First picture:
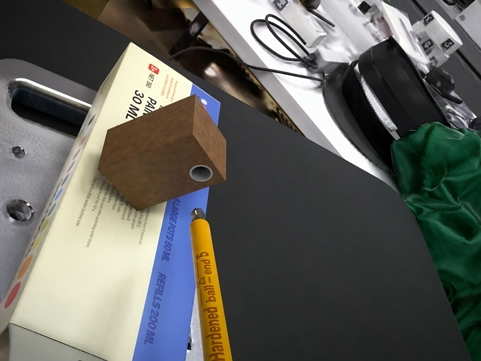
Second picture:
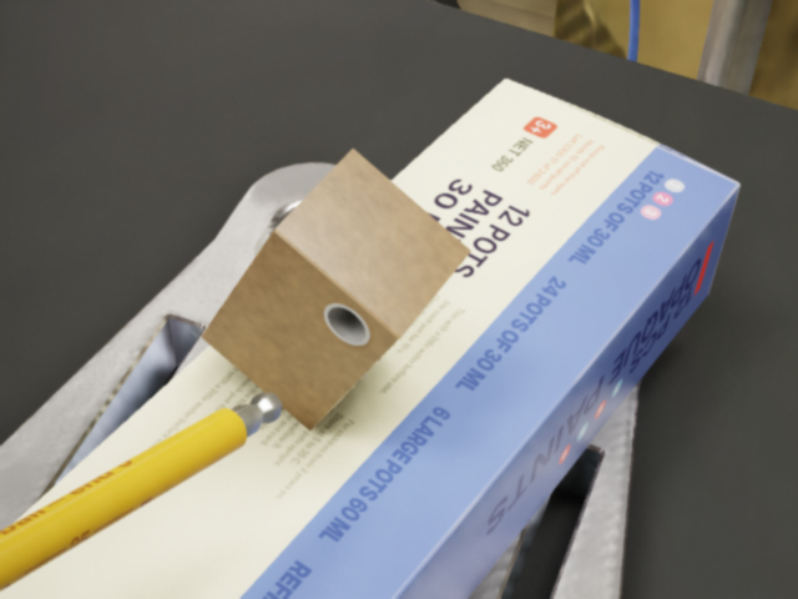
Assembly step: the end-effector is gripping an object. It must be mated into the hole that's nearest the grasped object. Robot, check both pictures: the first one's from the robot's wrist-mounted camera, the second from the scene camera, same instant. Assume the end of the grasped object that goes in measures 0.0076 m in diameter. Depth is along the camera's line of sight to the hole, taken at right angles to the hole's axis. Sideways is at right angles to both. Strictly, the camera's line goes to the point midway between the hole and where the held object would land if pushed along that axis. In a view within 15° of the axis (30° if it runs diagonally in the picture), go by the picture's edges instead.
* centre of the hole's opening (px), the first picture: (201, 173)
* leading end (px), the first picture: (197, 212)
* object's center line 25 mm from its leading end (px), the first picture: (201, 245)
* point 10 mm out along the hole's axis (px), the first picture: (200, 189)
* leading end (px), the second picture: (273, 403)
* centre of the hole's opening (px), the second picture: (346, 324)
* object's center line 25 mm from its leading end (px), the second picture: (178, 458)
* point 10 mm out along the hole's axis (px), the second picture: (317, 358)
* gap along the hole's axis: 23 mm
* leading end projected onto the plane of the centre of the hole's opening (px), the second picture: (343, 322)
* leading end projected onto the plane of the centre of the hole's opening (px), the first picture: (199, 172)
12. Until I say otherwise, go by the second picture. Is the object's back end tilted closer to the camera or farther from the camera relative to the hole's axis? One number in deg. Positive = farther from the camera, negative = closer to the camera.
-15
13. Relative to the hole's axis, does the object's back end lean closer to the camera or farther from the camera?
closer
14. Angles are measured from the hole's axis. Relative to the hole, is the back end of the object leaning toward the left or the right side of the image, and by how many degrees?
Toward the left side, 14 degrees
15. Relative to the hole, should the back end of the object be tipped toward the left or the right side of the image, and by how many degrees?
Toward the right side, 14 degrees
